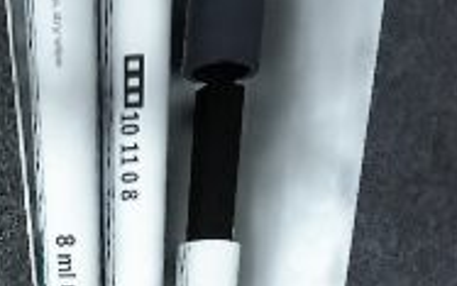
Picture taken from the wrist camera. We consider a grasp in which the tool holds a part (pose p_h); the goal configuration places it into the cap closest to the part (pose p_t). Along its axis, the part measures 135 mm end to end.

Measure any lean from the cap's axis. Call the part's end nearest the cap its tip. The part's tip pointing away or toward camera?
away
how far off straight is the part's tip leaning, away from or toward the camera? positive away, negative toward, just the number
+8°
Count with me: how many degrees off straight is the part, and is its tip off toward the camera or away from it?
8 degrees, away from the camera.
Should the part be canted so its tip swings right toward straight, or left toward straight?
Right
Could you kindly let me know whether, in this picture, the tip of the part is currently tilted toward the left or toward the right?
The tip is tilted toward the left.
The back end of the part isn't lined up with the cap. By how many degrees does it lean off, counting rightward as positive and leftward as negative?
+2°
